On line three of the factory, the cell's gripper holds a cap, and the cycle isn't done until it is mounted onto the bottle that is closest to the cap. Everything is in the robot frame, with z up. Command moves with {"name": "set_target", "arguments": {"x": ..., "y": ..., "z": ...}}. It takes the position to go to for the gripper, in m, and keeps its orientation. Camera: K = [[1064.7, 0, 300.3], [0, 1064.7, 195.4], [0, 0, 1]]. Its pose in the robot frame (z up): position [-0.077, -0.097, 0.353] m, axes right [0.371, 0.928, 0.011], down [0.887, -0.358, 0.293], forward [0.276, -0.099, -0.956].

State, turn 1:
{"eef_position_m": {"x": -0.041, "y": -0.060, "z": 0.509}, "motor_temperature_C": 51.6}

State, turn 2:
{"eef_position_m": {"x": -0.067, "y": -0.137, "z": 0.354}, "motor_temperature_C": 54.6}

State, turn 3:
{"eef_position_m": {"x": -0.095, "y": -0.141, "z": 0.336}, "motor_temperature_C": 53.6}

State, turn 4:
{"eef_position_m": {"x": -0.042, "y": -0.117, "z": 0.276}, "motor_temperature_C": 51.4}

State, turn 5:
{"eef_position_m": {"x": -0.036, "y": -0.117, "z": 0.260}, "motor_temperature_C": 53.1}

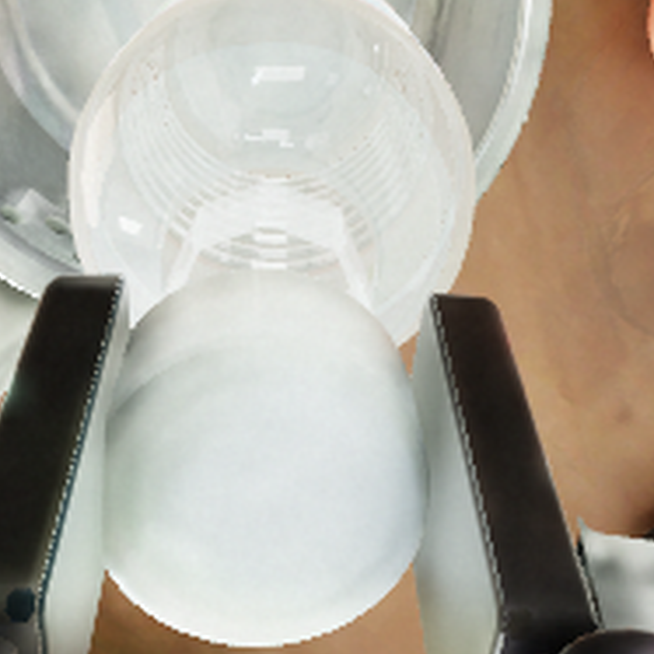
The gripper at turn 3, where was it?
{"x": -0.095, "y": -0.141, "z": 0.336}
